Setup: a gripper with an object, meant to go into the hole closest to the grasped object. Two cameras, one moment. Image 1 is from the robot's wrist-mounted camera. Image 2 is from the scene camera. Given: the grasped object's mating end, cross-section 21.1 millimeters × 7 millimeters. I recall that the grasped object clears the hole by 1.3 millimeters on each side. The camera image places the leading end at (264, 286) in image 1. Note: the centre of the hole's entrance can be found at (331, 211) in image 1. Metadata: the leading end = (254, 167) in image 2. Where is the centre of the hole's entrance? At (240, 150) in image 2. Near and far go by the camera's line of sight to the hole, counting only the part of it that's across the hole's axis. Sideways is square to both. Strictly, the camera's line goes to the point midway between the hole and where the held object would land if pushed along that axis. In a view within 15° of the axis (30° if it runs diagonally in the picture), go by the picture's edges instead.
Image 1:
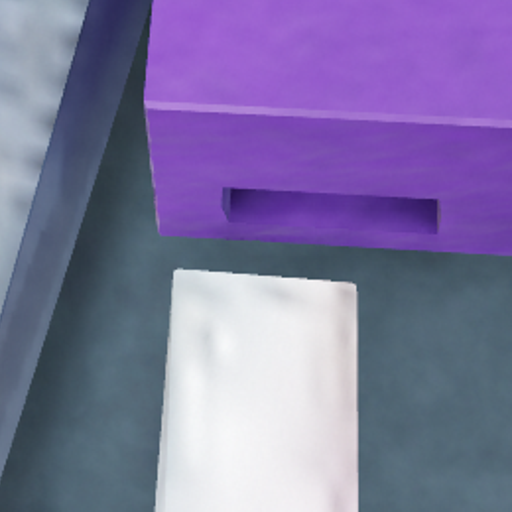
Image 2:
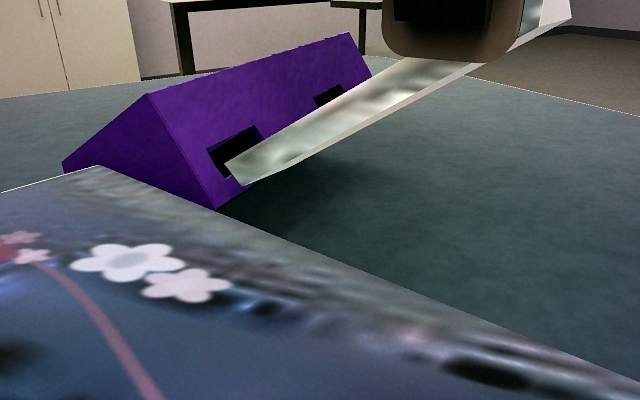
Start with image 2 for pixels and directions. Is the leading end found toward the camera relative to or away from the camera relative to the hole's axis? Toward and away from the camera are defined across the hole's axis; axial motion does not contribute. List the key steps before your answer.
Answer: Image 2: leading end at (254, 167), hole at (240, 150)
Image 1: leading end at (264, 286), hole at (331, 211)
Let g be the gap along the axis, d the offset away from image 2's camera, and s the offset downward in image 2
s ≈ 5.7 mm
In image 2 it looks 0.6 mm out along the axis: 0.75 g + 0.66 d - 0.02 s = 0.6
In image 1 it looks -7.0 mm across the axis (right is positive): 1.0 d - 0.04 s = -7.0
Solving: g = 6.9 mm, d = -6.8 mm
Answer: Toward
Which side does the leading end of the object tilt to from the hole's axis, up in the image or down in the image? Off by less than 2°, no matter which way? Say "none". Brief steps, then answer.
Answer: Leading end at (254, 167)
50 mm back along its center line: (416, 77)
If it were straight, that would be at (416, 79)
The difference has a component of 2.3 px up in the image
At about 4.89 px/mm, that's 2.3 / 4.89 = 0.5 mm
Its tail end leans asin(0.5 / 50) = 1° that way, so its leading end points down in the image
Answer: none
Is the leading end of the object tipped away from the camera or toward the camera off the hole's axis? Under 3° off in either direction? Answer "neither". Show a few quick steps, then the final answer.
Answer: Leading end at (254, 167)
50 mm back along its center line: (416, 77)
If it were straight, that would be at (416, 79)
The difference has a component of 1.0 px away from the camera
At about 1.79 px/mm, that's 1.0 / 1.79 = 0.6 mm
Its tail end leans asin(0.6 / 50) = 1° that way, so its leading end points toward the camera
Answer: neither
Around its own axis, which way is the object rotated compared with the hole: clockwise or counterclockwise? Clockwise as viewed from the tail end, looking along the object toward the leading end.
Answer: Clockwise
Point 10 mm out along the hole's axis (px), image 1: (328, 300)
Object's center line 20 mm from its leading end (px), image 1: (256, 470)
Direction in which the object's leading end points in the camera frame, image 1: [0.07, -0.87, 0.48]
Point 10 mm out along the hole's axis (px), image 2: (265, 136)
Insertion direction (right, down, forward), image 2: [-0.74, 0.33, 0.58]
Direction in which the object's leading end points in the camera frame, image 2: [-0.74, 0.34, 0.58]
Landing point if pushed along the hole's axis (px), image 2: (237, 177)
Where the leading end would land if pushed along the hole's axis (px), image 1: (266, 227)
